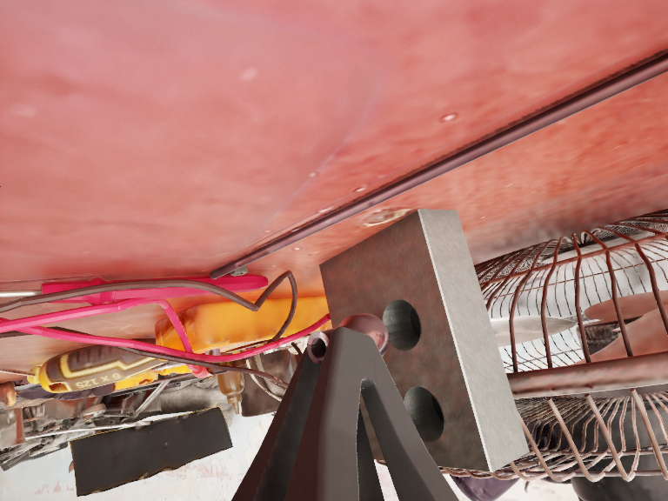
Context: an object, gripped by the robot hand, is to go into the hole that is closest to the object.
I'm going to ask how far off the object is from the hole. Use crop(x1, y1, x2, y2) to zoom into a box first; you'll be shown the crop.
crop(250, 250, 440, 440)
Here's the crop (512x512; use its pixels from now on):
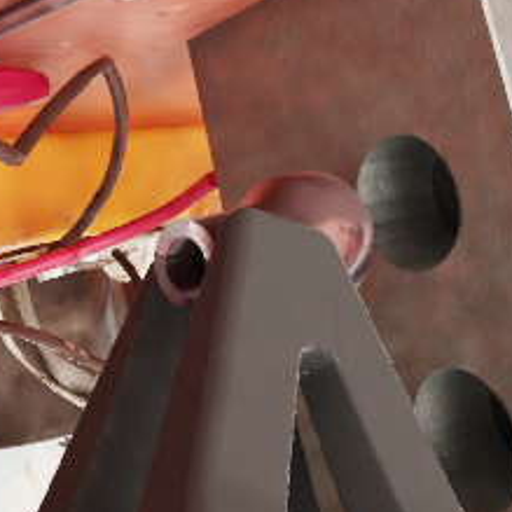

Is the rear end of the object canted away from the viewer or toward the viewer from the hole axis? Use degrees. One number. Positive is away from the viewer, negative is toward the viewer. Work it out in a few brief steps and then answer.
If it were straight, the object would be seen about 51° from end-on
It's seen about 40° from end-on
Its rear end leans 51 - 40 = 11° toward the viewer, so its leading end points away from the viewer
Final answer: -11

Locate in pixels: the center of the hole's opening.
[405, 203]

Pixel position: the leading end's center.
[328, 233]

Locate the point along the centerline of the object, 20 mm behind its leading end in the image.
[216, 257]

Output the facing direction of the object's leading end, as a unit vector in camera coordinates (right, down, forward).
[0.69, 0.01, 0.72]

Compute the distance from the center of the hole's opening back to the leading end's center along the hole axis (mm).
13.5 mm

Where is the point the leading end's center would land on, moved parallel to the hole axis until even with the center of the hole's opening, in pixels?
[407, 217]

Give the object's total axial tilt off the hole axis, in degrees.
11 deg
